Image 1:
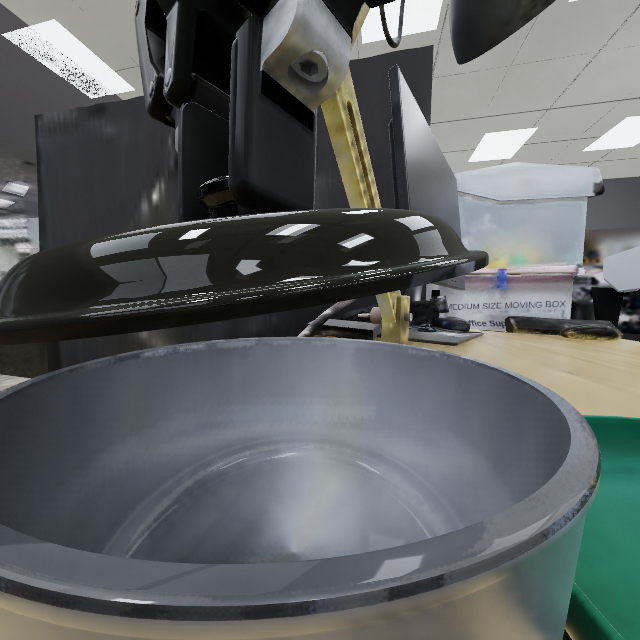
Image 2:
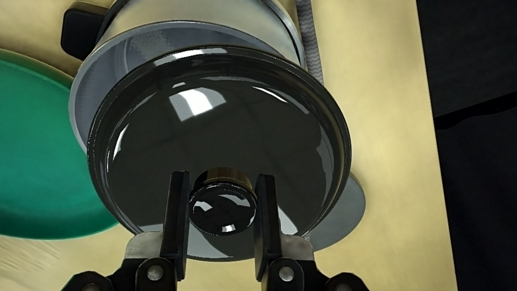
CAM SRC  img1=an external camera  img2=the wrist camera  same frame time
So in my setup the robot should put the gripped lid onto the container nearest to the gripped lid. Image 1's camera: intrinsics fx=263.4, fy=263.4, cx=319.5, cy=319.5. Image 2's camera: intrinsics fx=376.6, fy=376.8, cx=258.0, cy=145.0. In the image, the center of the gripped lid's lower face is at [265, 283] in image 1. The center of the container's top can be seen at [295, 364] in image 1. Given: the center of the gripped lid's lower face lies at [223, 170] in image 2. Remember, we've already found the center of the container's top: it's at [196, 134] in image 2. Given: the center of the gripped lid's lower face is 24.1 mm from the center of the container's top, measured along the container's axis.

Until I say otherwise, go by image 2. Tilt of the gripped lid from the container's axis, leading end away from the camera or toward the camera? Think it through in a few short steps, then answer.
If it were straight, the gripped lid would be seen about 48° from end-on
It's seen about 37° from end-on
Its back end leans 48 - 37 = 11° toward the camera, so its leading end points away from the camera
Answer: Away
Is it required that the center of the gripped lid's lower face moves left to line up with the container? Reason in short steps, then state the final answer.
Leading end at [223, 170], container at [196, 134]
Gap along the axis ≈ 24.1 mm
Pushed straight on, it lands at [224, 135]
Its miss has a component of 28.2 px right
Scale that way ≈ 1.95 px/mm
Offset = 28.2 / 1.95 = 14.5 mm
Answer: Yes
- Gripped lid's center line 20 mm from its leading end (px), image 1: [254, 218]
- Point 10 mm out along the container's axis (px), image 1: [295, 330]
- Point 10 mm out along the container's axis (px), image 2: [194, 148]
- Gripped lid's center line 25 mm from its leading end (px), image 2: [222, 206]
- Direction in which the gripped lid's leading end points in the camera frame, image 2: [-0.07, -0.54, 0.84]
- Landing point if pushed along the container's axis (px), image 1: [265, 357]
